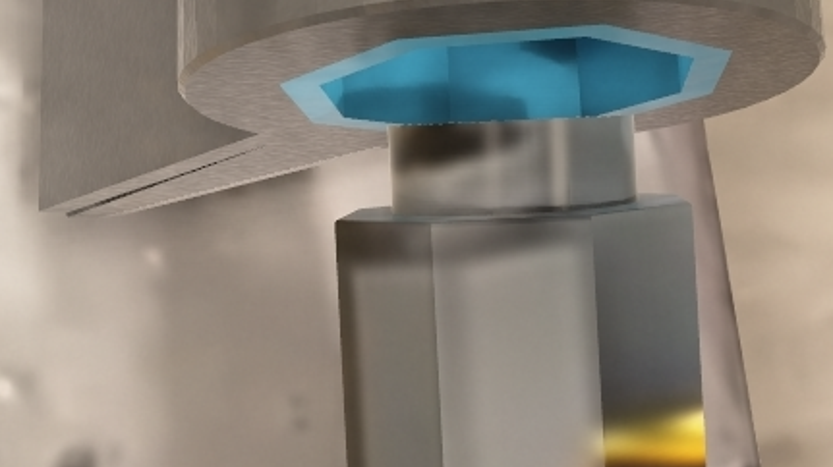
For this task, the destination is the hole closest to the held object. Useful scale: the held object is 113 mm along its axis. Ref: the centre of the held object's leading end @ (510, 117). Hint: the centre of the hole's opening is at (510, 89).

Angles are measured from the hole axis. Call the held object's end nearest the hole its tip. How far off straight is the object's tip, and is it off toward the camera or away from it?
13°, toward the camera
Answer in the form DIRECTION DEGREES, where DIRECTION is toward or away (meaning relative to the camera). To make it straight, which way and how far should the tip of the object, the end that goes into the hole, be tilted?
away 13
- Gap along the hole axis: 2.6 mm
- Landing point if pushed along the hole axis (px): (509, 89)
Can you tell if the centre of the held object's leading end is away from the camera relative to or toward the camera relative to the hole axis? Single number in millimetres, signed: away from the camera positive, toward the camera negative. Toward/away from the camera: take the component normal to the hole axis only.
0.1
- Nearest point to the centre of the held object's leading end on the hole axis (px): (511, 117)
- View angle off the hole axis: 77°
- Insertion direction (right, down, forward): [-0.08, -0.97, 0.23]
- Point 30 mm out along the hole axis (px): (530, 439)
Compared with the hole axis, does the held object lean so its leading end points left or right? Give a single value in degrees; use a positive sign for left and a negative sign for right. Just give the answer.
0
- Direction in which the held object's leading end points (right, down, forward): [-0.05, -1.00, 0.01]
